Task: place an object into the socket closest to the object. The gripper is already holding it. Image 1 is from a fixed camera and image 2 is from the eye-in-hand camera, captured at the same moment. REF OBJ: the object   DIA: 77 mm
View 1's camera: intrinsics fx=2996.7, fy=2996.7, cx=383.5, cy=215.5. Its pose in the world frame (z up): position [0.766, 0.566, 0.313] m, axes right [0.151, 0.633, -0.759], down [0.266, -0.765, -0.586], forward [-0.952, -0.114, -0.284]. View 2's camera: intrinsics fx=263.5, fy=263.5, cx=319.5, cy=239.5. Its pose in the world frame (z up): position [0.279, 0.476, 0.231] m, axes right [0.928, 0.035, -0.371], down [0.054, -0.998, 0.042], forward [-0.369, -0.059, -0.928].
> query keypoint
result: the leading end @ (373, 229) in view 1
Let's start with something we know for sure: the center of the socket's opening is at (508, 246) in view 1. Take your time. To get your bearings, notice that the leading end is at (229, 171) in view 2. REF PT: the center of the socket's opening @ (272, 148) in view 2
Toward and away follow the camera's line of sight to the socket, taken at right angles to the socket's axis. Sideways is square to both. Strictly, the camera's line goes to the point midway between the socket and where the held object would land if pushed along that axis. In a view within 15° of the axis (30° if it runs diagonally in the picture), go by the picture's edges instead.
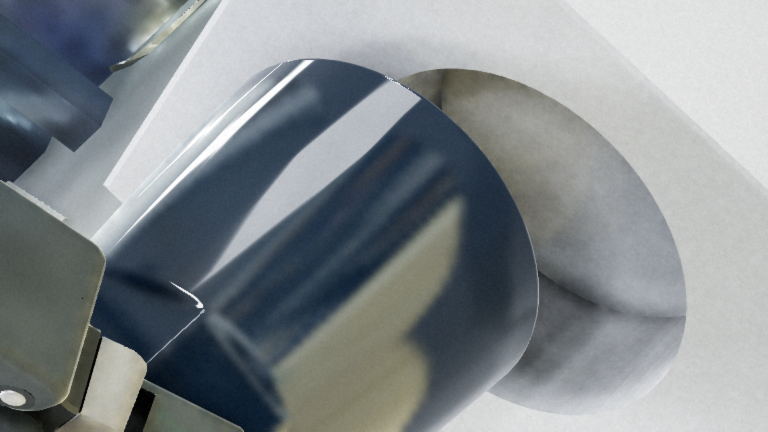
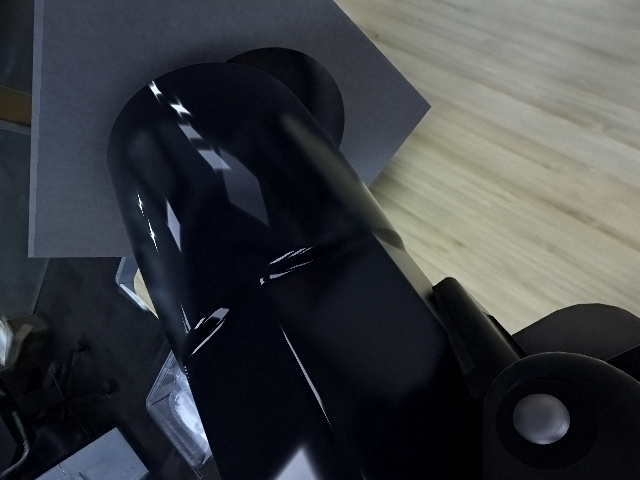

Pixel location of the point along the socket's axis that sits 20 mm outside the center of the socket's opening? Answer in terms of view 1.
(454, 299)

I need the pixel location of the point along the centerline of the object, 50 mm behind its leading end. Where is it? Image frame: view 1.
(223, 364)

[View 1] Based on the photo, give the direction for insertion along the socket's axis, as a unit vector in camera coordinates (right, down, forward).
[0.55, -0.50, 0.67]

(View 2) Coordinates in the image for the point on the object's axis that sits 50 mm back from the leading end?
(281, 265)

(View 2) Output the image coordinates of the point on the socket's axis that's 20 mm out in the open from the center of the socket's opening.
(291, 173)

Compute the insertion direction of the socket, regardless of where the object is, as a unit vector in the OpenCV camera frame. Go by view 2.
[-0.50, -0.71, 0.50]

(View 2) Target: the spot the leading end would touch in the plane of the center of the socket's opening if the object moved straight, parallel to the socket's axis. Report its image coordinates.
(220, 155)

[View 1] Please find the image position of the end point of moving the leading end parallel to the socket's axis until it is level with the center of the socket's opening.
(406, 199)

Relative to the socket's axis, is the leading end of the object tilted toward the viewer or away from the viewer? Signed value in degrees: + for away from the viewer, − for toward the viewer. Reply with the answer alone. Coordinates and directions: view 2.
1

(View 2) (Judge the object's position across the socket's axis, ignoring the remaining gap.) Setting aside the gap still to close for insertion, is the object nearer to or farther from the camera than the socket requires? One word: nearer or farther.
nearer

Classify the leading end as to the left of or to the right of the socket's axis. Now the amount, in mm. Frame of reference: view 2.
Left, 21.1 mm
